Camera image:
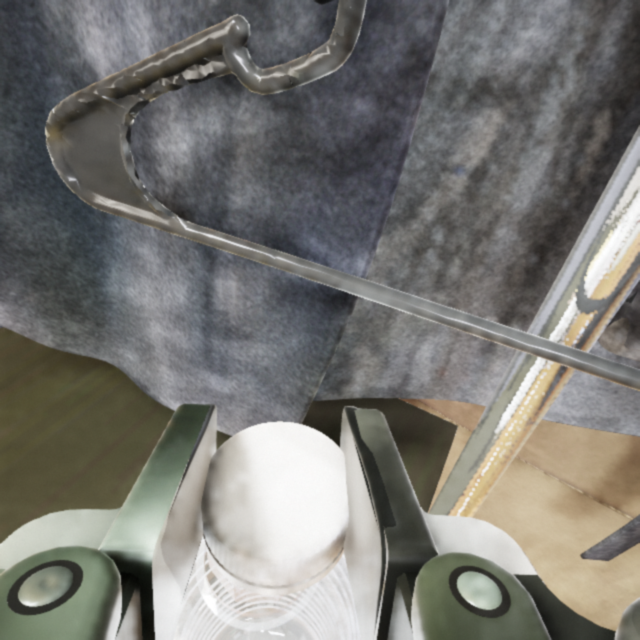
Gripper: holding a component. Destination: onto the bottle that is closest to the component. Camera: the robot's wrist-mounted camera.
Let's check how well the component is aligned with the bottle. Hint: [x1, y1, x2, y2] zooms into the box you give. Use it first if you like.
[150, 350, 440, 640]
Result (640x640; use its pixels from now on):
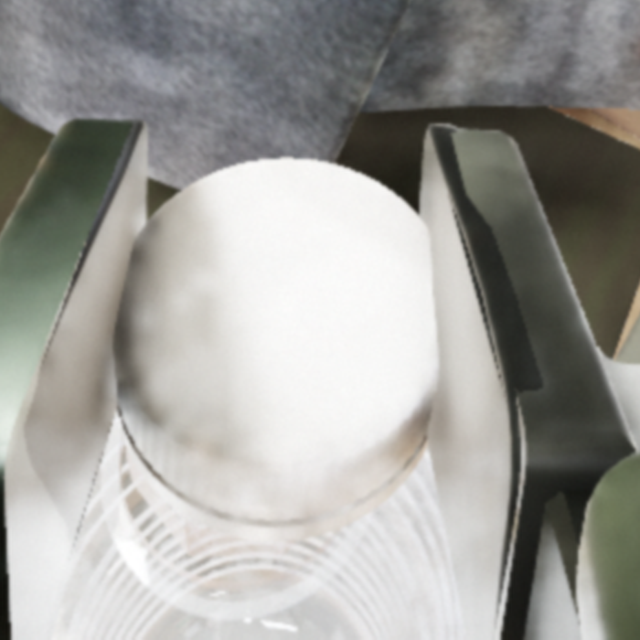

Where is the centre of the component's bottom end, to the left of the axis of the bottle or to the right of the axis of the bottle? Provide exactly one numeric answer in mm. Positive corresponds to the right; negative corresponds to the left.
+3

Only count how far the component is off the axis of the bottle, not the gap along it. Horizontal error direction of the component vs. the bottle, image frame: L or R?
R

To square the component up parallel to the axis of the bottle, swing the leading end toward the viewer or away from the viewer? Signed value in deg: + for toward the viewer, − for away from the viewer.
-5

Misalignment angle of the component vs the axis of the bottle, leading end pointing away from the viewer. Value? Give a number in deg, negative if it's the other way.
-5

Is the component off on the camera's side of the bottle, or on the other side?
the camera's side

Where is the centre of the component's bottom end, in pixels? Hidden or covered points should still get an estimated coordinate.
x=282, y=364

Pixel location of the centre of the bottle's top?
x=244, y=403

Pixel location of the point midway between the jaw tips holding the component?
x=289, y=222

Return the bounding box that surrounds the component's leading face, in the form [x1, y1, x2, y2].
[115, 229, 443, 542]

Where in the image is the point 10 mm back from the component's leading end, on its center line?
x=285, y=298

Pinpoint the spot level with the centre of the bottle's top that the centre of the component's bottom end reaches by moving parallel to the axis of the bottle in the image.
x=280, y=424

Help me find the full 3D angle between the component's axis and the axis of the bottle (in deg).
5°
